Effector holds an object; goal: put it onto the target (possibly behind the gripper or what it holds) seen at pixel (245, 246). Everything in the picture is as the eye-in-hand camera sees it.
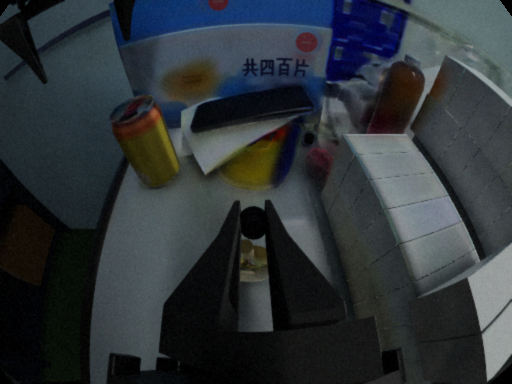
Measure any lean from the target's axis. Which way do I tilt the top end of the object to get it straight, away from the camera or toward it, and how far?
Toward the camera, 12 degrees
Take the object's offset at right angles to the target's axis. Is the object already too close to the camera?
Yes
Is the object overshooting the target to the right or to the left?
right
